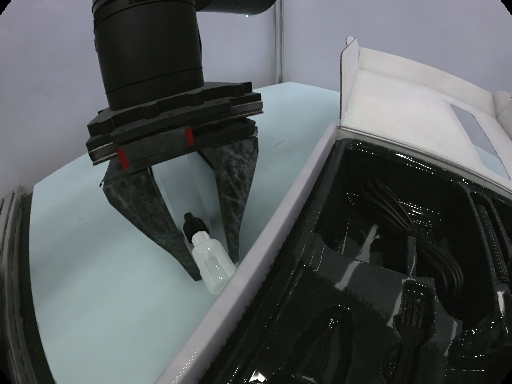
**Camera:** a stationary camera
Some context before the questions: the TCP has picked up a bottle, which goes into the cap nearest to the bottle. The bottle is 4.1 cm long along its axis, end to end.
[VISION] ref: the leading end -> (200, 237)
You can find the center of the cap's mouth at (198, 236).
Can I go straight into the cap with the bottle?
Yes. It's lined up and straight, so slide it straight in.
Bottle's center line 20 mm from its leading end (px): (211, 259)
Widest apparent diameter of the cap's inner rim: 20 px
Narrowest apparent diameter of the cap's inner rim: 13 px
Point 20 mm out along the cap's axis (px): (210, 258)
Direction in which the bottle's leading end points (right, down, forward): [-0.52, -0.55, 0.66]
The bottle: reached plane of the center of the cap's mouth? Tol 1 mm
Yes
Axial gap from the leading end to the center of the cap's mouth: 1 mm
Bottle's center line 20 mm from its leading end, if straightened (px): (212, 259)
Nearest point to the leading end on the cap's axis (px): (199, 237)
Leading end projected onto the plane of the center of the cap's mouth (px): (199, 236)
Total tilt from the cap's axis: 1.3°
